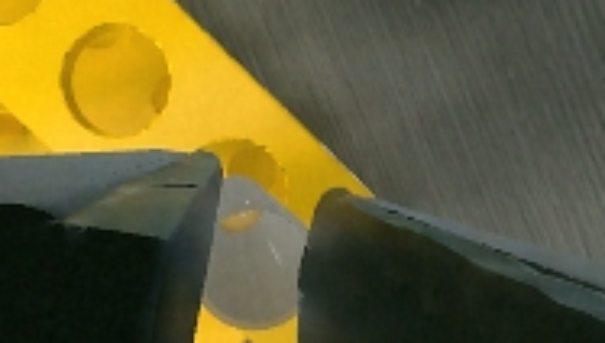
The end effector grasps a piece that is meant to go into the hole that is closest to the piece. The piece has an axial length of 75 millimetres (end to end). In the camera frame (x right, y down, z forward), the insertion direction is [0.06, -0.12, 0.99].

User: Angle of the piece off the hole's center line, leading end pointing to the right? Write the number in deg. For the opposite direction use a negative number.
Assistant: -5.5
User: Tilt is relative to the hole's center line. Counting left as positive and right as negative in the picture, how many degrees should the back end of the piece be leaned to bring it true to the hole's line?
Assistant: 5.5°
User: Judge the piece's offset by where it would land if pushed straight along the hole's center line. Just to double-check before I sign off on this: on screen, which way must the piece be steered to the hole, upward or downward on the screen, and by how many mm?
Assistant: Upward, 2 mm
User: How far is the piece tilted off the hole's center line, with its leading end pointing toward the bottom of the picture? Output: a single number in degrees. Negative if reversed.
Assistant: +1.3
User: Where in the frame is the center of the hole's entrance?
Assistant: (232, 193)
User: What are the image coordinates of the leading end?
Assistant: (236, 204)
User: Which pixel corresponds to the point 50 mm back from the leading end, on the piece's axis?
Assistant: (245, 234)
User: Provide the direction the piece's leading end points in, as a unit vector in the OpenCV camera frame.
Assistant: [-0.04, -0.10, 0.99]
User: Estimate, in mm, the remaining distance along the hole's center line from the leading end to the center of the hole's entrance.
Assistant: Unclear from nearly end-on: about 0 to 11 mm. A look from the side would help.
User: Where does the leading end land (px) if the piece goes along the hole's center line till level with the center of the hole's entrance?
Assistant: (237, 202)
